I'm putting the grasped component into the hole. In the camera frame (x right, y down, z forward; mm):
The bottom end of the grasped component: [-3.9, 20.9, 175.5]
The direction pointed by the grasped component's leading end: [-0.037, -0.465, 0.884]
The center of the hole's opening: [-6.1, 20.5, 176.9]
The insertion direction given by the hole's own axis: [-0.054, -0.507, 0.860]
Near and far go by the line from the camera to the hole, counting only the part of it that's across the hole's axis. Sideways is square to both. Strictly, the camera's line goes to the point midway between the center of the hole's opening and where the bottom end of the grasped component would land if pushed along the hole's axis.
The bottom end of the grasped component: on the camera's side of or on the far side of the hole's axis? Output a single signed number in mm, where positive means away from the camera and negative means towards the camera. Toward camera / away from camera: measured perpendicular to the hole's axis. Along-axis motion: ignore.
-0.3
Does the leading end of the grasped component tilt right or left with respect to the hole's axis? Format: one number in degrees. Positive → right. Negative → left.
0.9
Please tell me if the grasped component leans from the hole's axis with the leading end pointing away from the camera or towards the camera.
away
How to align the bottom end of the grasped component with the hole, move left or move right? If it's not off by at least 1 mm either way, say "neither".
left
